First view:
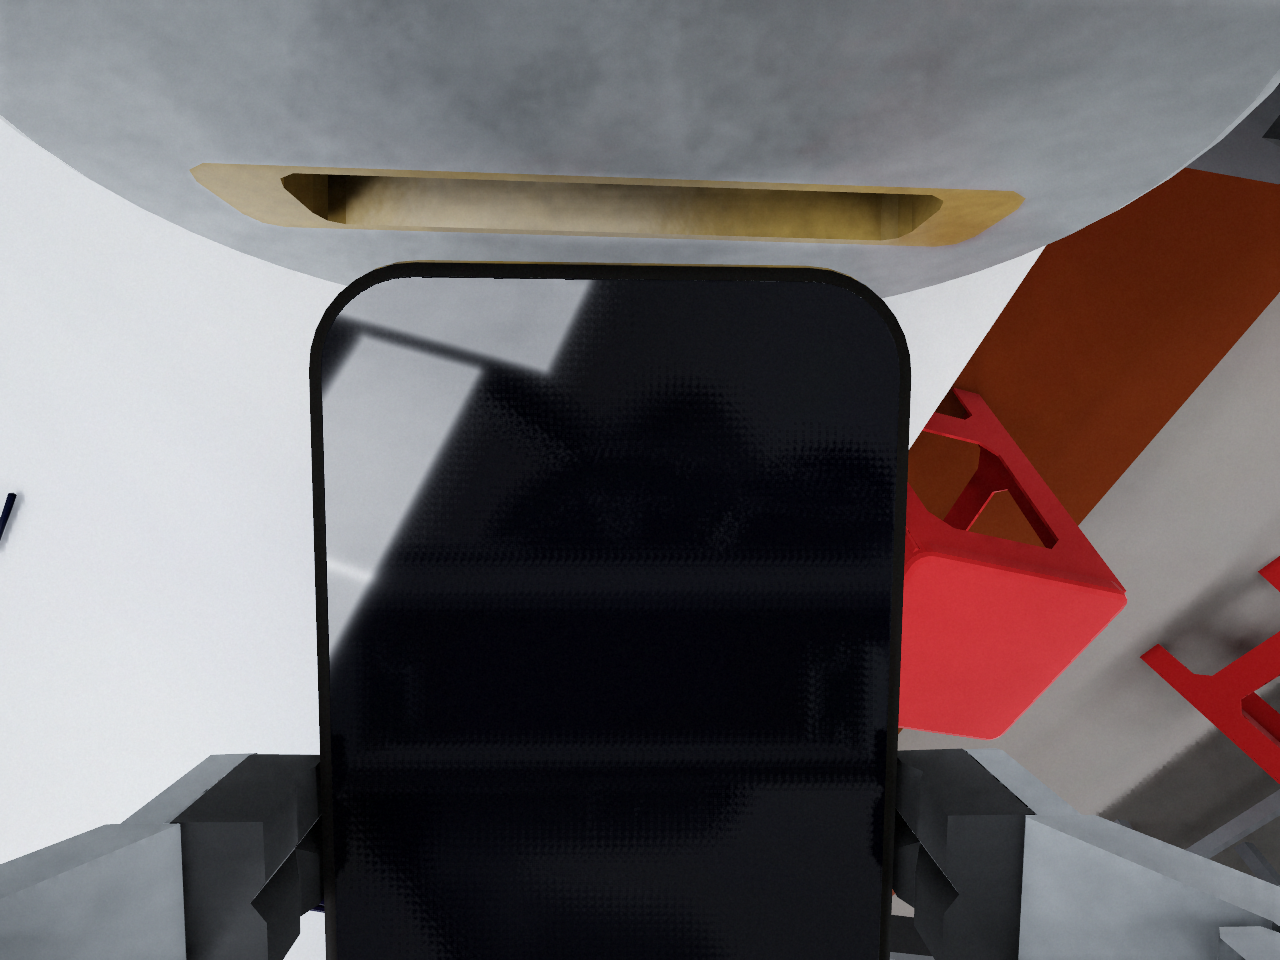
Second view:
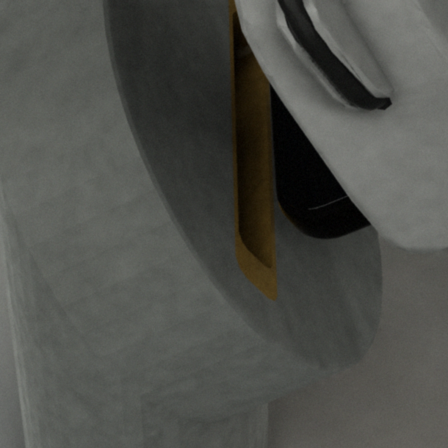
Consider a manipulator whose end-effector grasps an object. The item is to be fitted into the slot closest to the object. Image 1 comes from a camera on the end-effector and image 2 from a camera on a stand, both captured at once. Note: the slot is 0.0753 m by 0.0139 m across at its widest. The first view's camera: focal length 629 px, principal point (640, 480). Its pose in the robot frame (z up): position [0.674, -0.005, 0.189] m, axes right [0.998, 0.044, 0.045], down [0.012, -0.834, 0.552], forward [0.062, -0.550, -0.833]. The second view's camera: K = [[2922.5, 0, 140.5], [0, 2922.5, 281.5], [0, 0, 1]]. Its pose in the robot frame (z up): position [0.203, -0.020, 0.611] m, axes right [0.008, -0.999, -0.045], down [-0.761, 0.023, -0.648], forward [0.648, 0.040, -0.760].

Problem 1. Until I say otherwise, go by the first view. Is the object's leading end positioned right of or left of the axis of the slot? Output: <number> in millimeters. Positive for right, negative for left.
0

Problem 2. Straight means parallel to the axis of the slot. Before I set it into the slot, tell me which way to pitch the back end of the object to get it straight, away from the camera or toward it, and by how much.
Toward the camera by 3°

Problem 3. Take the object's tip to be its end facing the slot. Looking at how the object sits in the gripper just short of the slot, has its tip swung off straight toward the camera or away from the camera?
Its tip has swung 3° toward the camera.

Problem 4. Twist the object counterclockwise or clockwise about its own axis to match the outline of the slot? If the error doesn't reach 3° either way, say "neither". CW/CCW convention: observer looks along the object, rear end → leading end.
neither

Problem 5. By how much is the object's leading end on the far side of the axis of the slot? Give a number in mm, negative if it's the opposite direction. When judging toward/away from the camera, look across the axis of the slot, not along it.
+2

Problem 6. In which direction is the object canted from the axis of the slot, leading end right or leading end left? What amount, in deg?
0°

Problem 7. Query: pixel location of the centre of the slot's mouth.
(619, 210)

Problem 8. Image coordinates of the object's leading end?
(615, 268)

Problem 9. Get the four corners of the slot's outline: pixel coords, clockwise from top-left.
(265, 172), (956, 195), (899, 241), (325, 223)

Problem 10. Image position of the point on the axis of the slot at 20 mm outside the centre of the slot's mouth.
(617, 377)

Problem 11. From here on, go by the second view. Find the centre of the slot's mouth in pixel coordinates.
(251, 135)

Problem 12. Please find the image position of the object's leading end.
(278, 130)

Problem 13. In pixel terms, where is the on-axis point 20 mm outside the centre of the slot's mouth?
(323, 102)

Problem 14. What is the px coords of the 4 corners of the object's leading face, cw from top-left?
(263, 29), (282, 52), (294, 234), (274, 212)

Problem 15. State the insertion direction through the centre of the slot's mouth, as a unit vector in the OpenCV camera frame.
[-0.82, 0.37, 0.44]

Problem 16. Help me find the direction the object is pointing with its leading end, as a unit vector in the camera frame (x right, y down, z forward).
[-0.85, 0.35, 0.40]

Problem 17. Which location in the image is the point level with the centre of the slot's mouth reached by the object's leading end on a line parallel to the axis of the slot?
(255, 140)

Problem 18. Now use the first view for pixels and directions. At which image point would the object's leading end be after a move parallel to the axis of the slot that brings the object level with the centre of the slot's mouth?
(615, 215)

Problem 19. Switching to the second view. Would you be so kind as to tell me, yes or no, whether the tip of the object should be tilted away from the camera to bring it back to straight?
Yes

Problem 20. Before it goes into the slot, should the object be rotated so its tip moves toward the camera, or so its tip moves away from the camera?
It should be rotated so its tip moves away from the camera.

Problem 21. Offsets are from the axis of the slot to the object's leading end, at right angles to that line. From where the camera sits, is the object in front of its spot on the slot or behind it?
behind

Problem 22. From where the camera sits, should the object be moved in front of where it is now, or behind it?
in front
